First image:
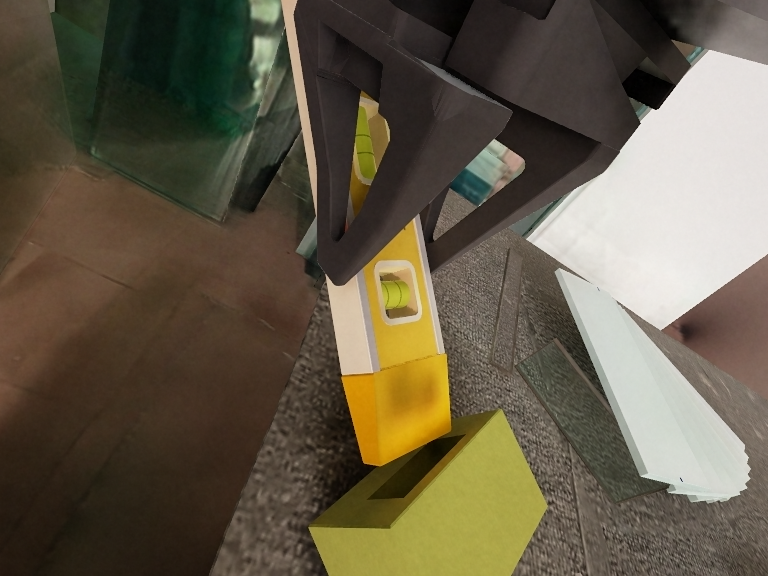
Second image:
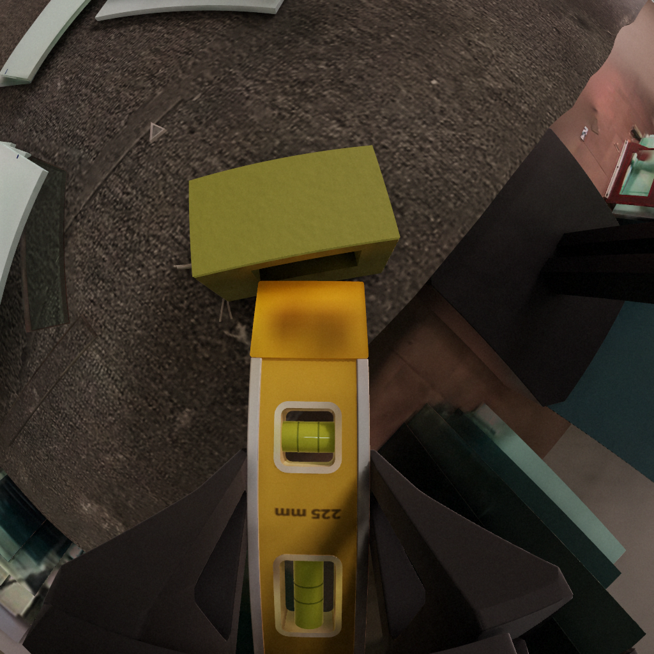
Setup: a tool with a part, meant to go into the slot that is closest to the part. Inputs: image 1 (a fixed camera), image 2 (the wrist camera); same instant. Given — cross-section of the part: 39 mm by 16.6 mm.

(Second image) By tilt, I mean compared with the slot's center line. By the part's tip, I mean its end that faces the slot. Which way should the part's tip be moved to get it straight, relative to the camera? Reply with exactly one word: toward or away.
toward
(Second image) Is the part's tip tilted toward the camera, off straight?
No.
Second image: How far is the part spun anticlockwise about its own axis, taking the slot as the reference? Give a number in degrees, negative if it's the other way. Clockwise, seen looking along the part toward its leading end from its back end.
-3
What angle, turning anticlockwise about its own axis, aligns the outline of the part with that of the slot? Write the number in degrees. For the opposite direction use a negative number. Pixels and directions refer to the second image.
3
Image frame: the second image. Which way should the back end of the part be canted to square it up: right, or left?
It should be canted right.
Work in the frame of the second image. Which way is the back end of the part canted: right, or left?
It's canted left.
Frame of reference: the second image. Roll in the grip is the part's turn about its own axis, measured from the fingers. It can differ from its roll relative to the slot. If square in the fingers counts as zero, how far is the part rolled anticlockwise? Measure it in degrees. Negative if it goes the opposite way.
2
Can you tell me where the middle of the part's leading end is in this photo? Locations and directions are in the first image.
[410, 446]
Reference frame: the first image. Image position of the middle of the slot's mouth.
[419, 464]
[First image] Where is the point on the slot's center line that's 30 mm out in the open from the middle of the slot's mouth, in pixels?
[384, 387]
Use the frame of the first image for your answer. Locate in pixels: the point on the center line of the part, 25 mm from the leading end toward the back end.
[398, 377]
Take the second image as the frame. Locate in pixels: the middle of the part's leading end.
[311, 285]
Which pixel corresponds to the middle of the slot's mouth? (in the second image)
[307, 267]
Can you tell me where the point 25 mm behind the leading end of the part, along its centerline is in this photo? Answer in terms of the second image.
[309, 349]
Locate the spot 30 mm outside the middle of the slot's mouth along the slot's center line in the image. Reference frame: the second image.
[321, 344]
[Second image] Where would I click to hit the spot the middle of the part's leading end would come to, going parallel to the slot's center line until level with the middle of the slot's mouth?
[308, 267]
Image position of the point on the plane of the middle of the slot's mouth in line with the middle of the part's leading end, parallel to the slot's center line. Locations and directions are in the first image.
[419, 465]
